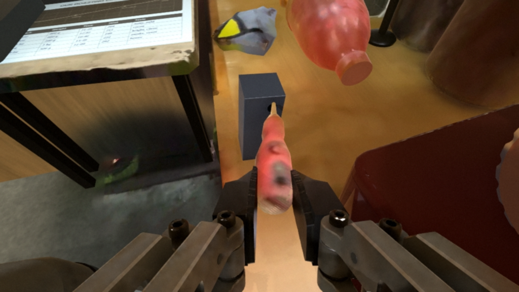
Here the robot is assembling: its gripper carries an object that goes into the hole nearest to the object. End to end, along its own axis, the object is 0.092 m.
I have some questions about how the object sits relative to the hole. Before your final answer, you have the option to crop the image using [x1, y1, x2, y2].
[240, 50, 340, 150]
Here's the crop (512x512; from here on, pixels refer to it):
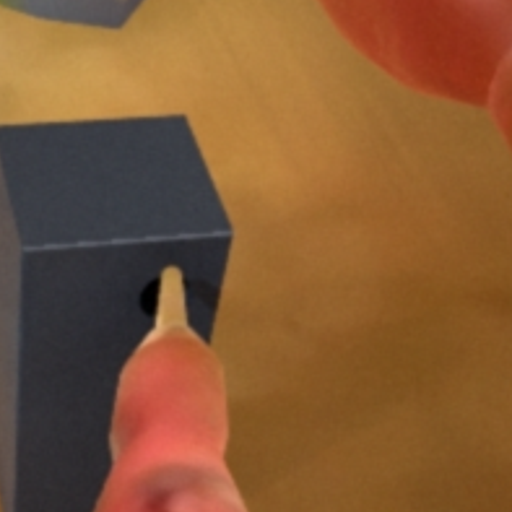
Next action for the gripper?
Tilt the object's back end 10.3° right and 12.0° away from the camera, pivoting on its leading end. Move the object 2 mm left and 7 mm away from the camera. Then push it straight in.
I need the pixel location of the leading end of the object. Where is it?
(171, 275)
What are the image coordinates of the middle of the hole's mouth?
(165, 297)
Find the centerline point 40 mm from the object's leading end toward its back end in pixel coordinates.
(176, 451)
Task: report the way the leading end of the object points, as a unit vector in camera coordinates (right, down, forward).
[0.03, -0.71, 0.71]
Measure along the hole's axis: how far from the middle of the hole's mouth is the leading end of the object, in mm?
3 mm
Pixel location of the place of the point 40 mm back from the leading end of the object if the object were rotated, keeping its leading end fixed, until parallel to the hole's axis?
(242, 475)
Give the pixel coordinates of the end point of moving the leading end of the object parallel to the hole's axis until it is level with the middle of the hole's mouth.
(166, 262)
